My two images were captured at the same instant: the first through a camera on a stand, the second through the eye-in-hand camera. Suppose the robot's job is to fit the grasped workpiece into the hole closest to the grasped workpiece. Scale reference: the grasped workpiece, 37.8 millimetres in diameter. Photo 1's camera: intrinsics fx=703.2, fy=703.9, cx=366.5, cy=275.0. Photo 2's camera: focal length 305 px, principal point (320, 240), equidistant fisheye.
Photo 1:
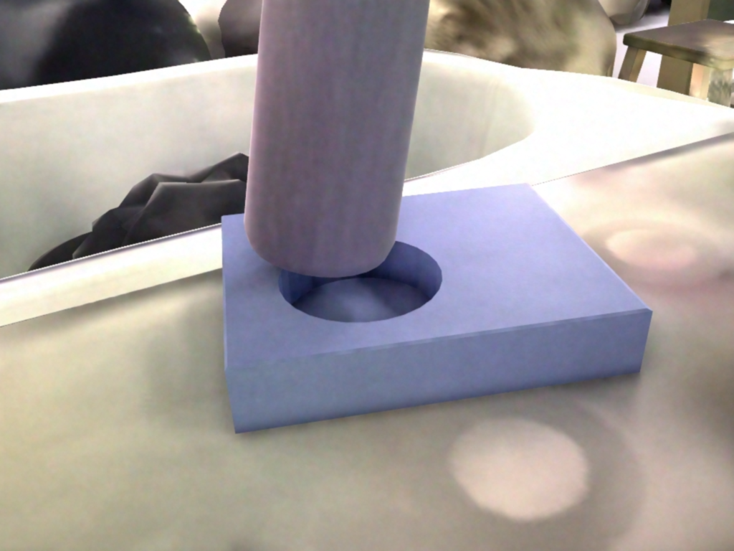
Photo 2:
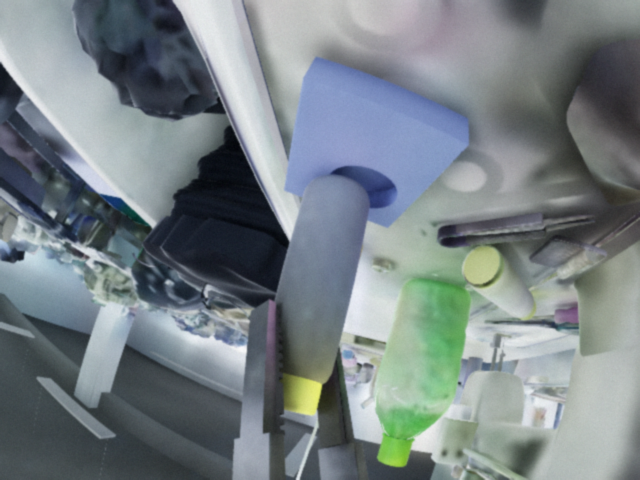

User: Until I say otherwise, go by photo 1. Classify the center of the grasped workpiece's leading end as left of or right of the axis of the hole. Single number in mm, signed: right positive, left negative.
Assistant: -9.7
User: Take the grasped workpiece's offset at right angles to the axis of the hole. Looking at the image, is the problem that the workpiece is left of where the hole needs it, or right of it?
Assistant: It's left of it.
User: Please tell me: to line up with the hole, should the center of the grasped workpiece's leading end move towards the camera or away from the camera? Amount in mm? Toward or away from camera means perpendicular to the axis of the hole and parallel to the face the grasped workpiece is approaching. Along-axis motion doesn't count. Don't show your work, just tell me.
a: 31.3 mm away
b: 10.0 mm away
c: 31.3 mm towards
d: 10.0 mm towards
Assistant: d
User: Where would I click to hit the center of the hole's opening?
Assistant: (360, 275)
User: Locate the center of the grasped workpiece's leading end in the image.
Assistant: (319, 241)
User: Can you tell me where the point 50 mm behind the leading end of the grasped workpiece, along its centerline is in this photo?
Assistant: (342, 40)
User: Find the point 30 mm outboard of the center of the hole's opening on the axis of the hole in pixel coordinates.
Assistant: (355, 160)
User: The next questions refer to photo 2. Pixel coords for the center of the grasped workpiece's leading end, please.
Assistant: (337, 196)
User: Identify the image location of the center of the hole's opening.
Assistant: (362, 188)
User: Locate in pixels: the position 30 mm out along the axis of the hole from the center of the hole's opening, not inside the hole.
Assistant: (349, 236)
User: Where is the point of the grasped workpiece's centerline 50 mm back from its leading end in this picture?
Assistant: (318, 273)
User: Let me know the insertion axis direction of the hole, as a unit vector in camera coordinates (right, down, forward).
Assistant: [0.28, -0.88, 0.38]
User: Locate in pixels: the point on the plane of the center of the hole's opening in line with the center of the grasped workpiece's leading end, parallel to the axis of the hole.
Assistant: (339, 189)
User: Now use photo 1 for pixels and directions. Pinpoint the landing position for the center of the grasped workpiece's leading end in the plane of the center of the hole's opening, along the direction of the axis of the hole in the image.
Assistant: (320, 258)
